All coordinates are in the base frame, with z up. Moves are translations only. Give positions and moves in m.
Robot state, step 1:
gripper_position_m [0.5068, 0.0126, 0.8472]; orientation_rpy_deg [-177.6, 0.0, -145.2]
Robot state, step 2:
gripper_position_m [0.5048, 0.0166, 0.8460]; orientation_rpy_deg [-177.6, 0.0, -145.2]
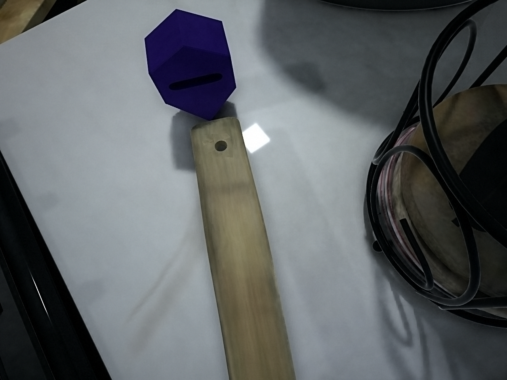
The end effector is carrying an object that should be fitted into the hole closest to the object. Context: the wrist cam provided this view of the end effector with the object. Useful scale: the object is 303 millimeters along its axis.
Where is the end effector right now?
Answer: [0.5048, 0.0166, 0.8460]
